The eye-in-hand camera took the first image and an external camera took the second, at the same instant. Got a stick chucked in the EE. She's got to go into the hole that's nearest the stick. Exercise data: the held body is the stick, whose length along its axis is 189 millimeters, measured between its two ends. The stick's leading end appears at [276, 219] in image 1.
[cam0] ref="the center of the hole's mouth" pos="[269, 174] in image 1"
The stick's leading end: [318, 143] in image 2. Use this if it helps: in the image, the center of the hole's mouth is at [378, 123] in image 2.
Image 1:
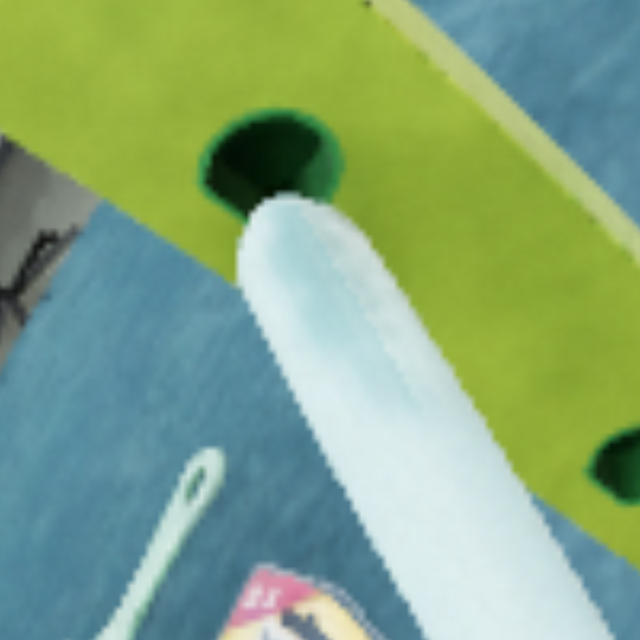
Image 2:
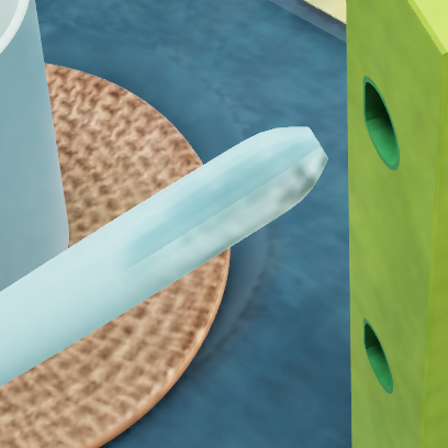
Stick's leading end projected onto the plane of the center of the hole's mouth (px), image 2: [378, 122]
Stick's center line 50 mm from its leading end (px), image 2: [76, 292]
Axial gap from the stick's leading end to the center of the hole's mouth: 11.4 mm
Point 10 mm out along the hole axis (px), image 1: [276, 211]

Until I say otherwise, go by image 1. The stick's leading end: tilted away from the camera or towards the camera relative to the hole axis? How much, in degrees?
Towards, 15.4°
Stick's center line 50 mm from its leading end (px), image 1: [469, 556]

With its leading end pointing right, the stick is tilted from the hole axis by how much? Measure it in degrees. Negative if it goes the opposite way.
-12.7

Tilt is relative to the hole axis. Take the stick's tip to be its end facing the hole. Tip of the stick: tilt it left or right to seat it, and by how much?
Right by 12.7°

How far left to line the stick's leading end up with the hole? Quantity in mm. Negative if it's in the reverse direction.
-0.1
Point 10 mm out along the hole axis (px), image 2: [326, 141]

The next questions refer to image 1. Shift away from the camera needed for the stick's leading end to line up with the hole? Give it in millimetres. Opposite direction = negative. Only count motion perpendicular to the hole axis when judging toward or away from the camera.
-0.4
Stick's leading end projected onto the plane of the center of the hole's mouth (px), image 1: [269, 177]
